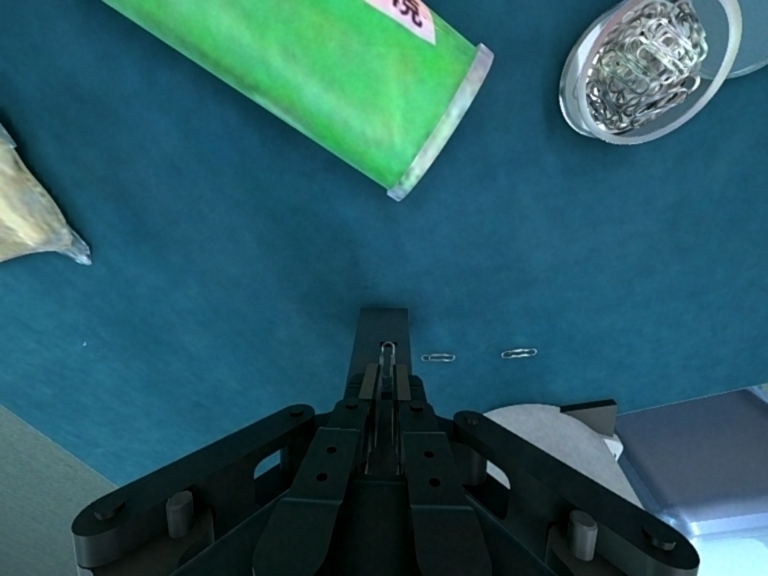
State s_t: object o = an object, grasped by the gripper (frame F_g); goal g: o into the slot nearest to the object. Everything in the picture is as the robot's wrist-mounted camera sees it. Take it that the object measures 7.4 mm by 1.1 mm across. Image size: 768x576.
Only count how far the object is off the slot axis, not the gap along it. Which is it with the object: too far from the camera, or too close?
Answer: Too far from the camera, 1.6 mm.
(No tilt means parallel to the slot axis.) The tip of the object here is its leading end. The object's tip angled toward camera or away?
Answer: toward
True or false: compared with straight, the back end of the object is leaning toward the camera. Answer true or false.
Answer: false
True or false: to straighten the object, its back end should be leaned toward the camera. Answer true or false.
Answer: true
